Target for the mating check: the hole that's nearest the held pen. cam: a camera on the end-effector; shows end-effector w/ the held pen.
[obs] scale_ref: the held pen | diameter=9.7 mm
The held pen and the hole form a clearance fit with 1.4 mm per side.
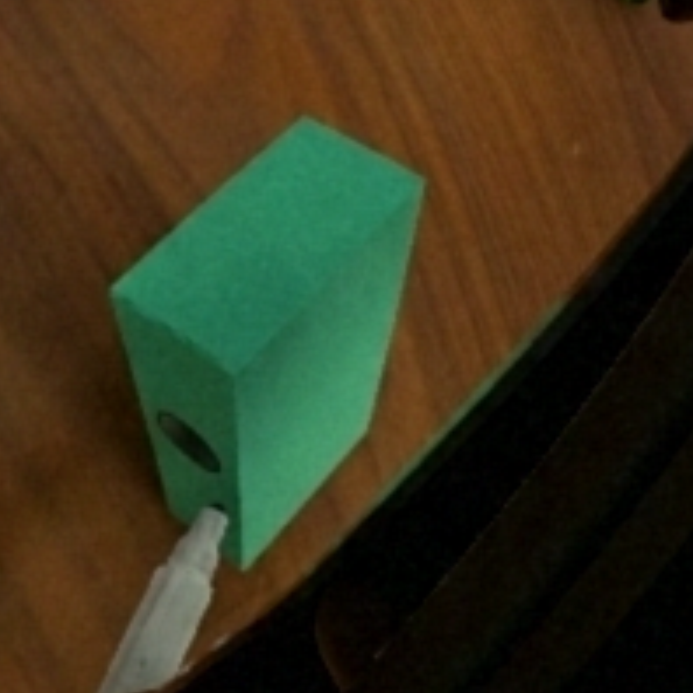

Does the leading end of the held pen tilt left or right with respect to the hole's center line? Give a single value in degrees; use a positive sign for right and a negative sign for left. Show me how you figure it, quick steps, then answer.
Leading end at (219, 504)
30 mm back along its center line: (146, 661)
If it were straight, that would be at (99, 634)
The difference has a component of 50.4 px right
At about 6.2 px/mm, that's 50.4 / 6.2 = 8.1 mm
Its back end leans asin(8.1 / 30) = 16° that way, so its leading end points left
=> -16
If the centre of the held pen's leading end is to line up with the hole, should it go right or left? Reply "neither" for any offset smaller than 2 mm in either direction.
Left
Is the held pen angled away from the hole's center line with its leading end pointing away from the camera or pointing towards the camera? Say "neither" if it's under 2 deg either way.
Away
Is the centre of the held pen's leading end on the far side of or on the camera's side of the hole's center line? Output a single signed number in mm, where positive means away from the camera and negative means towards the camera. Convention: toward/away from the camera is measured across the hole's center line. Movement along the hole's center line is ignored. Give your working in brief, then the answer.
Leading end at (219, 504), hole at (188, 442)
Gap along the axis ≈ 2.4 mm
Pushed straight in, it lands at (228, 493)
Its miss has a component of 10.1 px away from the camera
Scale that way ≈ 1.69 px/mm
Offset = 10.1 / 1.69 = 6.0 mm
=> 6.0
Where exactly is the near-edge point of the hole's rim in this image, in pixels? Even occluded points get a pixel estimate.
(195, 433)
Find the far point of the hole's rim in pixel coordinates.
(182, 451)
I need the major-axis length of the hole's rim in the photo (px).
76 px
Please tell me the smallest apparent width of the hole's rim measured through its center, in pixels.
22 px
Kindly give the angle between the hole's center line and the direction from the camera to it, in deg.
73 deg
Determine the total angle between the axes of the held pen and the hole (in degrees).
20 deg
